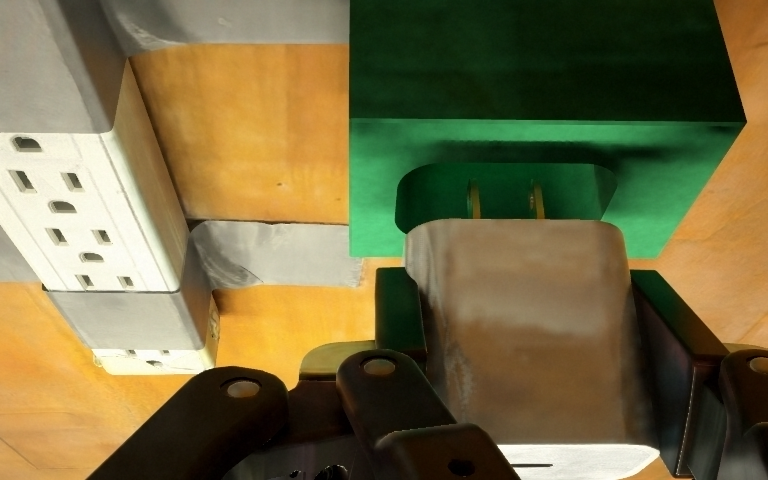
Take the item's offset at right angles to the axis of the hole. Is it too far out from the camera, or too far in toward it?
Too far in toward the camera, 10.2 mm.

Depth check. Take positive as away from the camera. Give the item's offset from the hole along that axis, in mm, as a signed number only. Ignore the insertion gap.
-10.2
